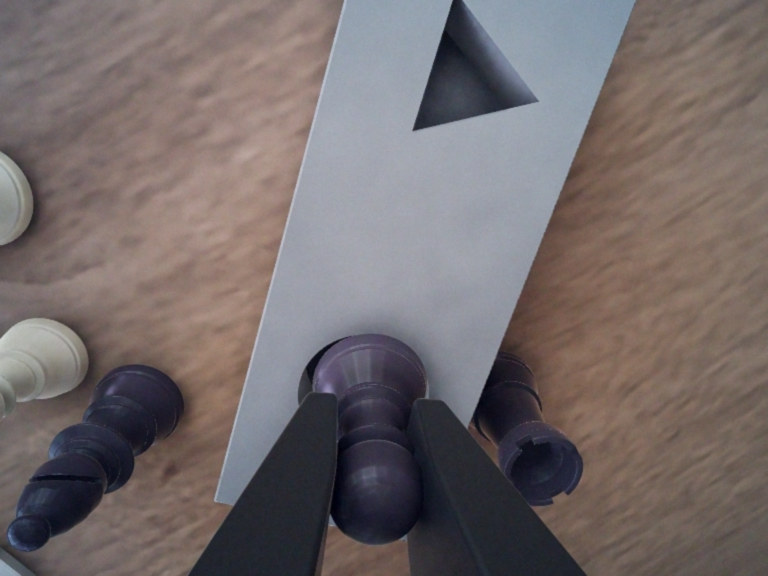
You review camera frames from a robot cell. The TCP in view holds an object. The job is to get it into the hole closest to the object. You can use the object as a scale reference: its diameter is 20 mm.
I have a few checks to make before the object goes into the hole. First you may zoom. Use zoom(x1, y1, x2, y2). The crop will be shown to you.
zoom(200, 146, 630, 576)
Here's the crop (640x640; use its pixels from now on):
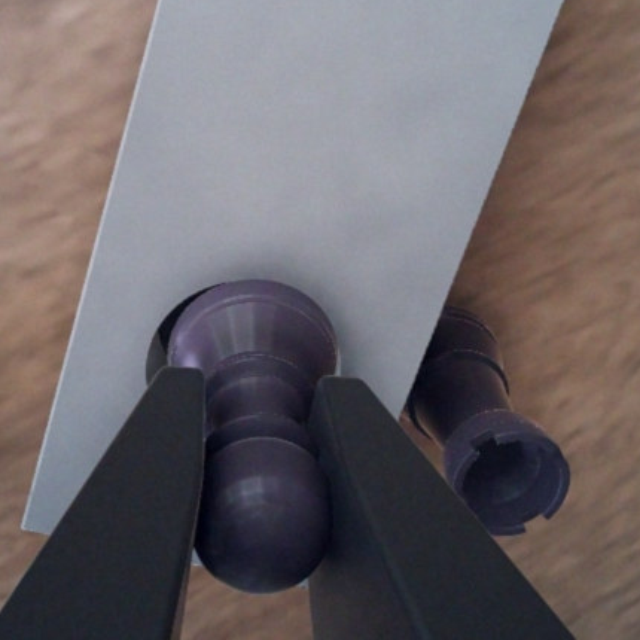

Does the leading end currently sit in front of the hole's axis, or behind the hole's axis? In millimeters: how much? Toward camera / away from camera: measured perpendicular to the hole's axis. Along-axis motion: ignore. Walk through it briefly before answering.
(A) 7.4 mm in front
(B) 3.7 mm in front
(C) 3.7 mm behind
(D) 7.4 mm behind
Leading end at (253, 355), hole at (244, 372)
Gap along the axis ≈ 3.1 mm
Pushed straight in, it lands at (252, 343)
Its miss has a component of 27.7 px toward the viewer
Scale that way ≈ 7.39 px/mm
Offset = 27.7 / 7.39 = 3.7 mm
So: B

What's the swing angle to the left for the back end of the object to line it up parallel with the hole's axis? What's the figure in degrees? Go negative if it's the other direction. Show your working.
Leading end at (253, 355)
30 mm back along its center line: (263, 553)
If it were straight, that would be at (268, 532)
The difference has a component of 6.1 px to the left
At about 12.85 px/mm, that's 6.1 / 12.85 = 0.5 mm
Its back end leans asin(0.5 / 30) = 1° that way, so its leading end points to the right
So: -1

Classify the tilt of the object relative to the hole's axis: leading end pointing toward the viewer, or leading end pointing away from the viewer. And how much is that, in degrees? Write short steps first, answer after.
If it were straight, the object would be seen about 27° from end-on
It's seen about 30° from end-on
Its back end leans 30 - 27 = 3° away from the viewer, so its leading end points toward the viewer
So: 3° toward

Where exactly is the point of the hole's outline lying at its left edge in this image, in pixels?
(146, 380)

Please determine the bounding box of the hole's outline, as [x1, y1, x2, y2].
[145, 280, 340, 457]

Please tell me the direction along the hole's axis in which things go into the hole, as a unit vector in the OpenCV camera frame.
[-0.07, -0.26, 0.96]

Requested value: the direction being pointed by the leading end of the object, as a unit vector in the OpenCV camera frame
[-0.05, -0.32, 0.94]

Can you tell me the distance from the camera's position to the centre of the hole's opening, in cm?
9.0 cm

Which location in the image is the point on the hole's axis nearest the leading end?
(244, 384)
